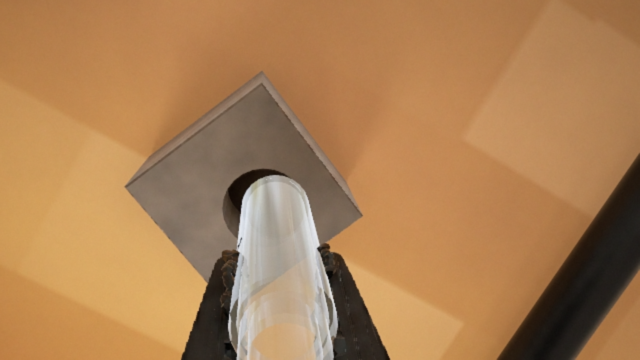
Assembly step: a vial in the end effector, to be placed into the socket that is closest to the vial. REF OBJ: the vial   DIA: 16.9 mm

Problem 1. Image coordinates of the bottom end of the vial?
(275, 206)

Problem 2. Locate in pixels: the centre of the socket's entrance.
(263, 208)

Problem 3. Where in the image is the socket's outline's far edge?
(265, 247)

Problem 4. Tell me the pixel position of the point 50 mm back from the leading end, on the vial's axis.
(280, 281)

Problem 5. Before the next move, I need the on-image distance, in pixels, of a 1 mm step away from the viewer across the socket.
3.8

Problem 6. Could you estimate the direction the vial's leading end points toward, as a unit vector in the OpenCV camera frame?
[-0.08, -0.23, 0.97]

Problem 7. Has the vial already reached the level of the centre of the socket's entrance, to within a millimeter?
Yes

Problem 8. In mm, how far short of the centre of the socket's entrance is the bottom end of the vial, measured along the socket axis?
0.2 mm

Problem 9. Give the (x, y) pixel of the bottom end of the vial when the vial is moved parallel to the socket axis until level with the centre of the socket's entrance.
(275, 206)

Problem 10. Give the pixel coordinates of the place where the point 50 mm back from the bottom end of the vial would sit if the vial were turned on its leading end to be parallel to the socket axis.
(279, 283)

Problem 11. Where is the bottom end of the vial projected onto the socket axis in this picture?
(263, 208)

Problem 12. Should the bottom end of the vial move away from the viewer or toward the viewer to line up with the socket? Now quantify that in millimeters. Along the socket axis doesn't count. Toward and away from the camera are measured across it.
Away, 0.5 mm
